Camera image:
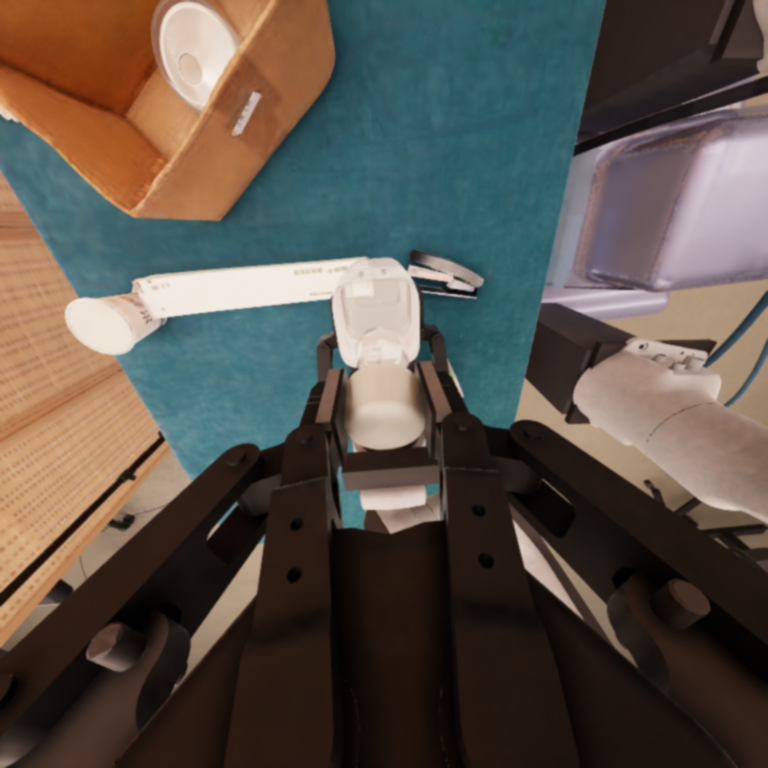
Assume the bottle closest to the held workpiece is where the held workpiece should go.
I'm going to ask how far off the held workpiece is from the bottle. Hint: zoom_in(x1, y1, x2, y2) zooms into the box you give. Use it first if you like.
zoom_in(310, 320, 450, 460)
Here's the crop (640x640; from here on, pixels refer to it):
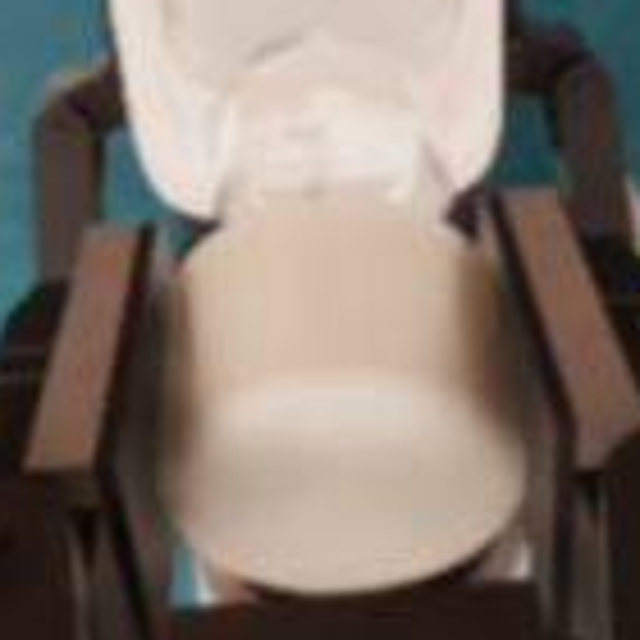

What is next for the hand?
Swing the held workpiece's back end 17° toward the viewer, pivoting on its leading end. Shift the held workpiece 1.0 mm to the right and 3.0 mm toward the viewer. Then push it straight on.
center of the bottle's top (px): [333, 203]
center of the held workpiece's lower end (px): [331, 320]
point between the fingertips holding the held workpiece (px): [330, 323]
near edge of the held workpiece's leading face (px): [322, 195]
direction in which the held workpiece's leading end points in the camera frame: [-0.05, -0.73, 0.69]
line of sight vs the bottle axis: 26°
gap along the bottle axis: 19.3 mm
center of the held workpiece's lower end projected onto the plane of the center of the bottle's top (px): [326, 228]
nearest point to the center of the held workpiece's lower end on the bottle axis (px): [340, 292]
